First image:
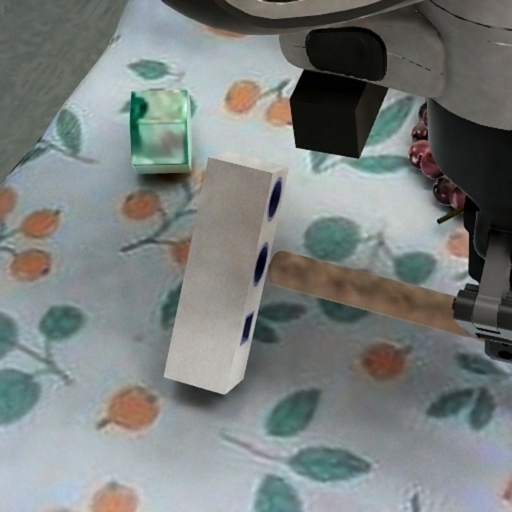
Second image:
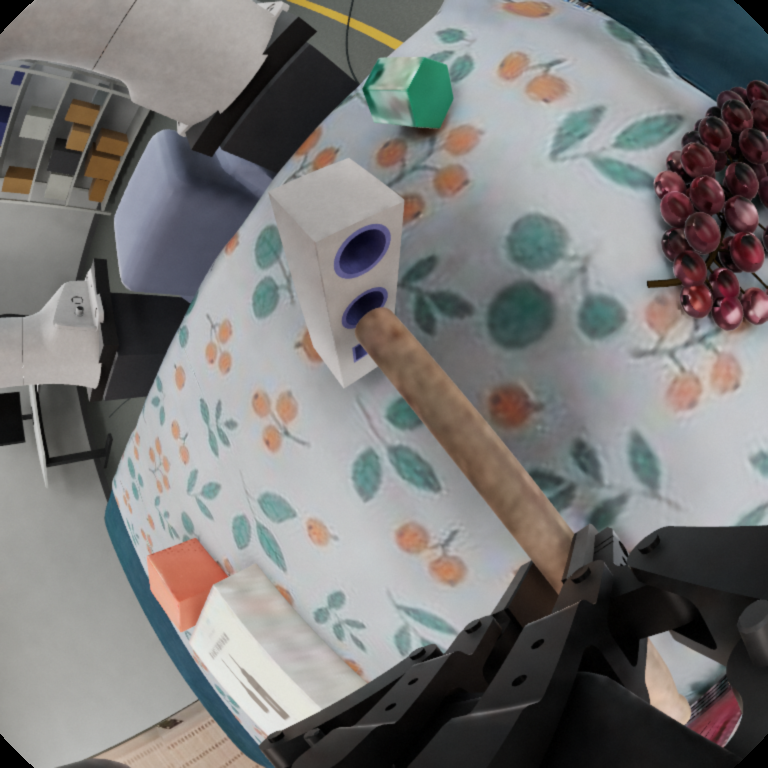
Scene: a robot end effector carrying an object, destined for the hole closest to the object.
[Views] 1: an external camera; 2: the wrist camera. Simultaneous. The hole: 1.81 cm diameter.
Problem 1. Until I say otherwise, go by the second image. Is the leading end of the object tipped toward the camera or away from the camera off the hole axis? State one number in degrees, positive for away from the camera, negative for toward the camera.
0

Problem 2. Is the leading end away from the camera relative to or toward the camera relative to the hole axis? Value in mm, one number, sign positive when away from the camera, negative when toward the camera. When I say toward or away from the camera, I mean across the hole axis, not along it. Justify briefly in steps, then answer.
The second image: leading end at (367, 318), hole at (365, 308)
The first image: leading end at (269, 265), hole at (260, 264)
Let g be the gap along the axis, d the offset away from the second image's camera, and s the offset to the right in the second image
s ≈ -1.6 mm
In the second image it looks 3.5 mm out along the axis: 0.88 g + 0.47 d = 3.5
In the first image it looks -0.6 mm across the axis (down is positive): 0.84 d - 0.54 s = -0.6
Solving: g = 4.9 mm, d = -1.7 mm
Answer: -1.7

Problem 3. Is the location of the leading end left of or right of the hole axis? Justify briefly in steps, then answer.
Leading end at (367, 318), hole at (365, 308)
Gap along the axis ≈ 4.9 mm
Pushed straight in, it lands at (360, 309)
Its miss has a component of 4.0 px left
Scale that way ≈ 2.55 px/mm
Offset = 4.0 / 2.55 = 1.6 mm
Answer: left

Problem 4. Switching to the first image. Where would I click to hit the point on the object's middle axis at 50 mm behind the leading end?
(370, 292)

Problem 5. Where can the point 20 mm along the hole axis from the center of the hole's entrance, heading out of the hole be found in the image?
(300, 275)

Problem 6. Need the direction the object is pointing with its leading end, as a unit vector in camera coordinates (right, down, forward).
[-0.94, -0.25, 0.22]

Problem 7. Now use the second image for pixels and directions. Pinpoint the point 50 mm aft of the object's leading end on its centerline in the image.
(452, 419)

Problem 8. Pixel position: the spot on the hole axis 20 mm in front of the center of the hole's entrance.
(396, 344)

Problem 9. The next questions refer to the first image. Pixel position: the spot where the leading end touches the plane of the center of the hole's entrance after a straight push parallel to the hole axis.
(260, 263)
